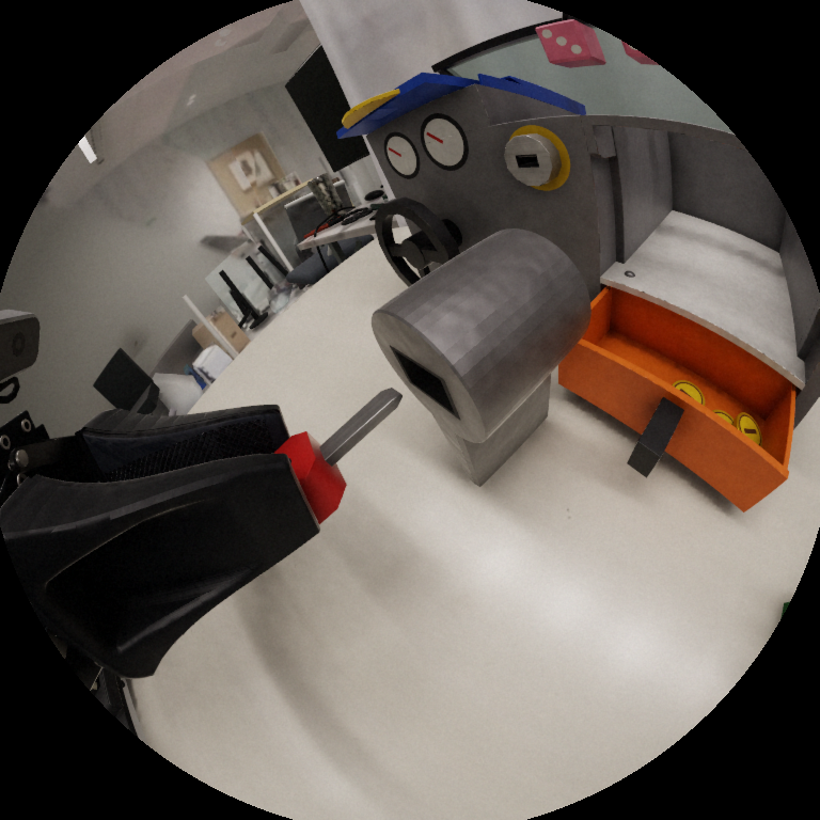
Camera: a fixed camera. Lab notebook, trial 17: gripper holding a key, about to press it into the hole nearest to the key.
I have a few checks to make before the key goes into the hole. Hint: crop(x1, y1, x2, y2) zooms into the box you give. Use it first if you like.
crop(240, 260, 470, 490)
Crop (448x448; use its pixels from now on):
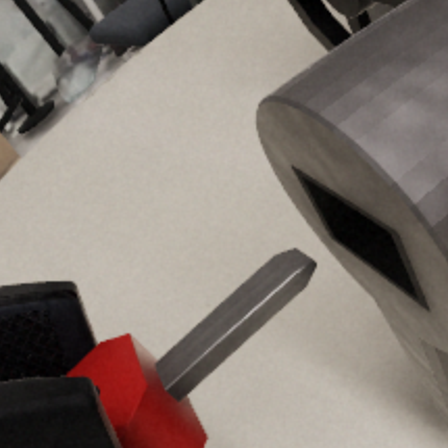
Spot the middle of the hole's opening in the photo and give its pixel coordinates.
(358,235)
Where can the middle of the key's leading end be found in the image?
(306,255)
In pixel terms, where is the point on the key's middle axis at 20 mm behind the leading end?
(198,353)
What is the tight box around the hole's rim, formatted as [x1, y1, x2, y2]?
[300, 174, 419, 300]
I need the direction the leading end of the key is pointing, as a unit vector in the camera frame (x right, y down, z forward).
[0.73, -0.67, 0.13]
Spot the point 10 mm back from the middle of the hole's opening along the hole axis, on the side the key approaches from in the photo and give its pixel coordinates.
(304,281)
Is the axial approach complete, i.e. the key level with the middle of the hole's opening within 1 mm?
no
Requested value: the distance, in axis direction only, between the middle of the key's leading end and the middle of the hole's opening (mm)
7.3
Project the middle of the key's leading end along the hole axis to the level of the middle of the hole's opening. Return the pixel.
(346,222)
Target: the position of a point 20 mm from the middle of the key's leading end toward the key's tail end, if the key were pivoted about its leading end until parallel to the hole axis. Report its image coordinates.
(195,350)
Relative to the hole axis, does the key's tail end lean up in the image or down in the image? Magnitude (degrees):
1 deg down
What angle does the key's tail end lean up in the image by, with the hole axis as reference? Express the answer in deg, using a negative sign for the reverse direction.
-1
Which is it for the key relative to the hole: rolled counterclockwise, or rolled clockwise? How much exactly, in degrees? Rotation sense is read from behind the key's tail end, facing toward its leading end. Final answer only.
14 deg counterclockwise
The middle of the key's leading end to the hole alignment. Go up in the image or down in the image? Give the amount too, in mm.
2.5 mm down
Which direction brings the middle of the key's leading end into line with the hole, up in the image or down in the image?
down
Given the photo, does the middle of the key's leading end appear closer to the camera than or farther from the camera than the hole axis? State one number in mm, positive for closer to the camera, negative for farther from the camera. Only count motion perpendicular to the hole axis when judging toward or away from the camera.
-0.5
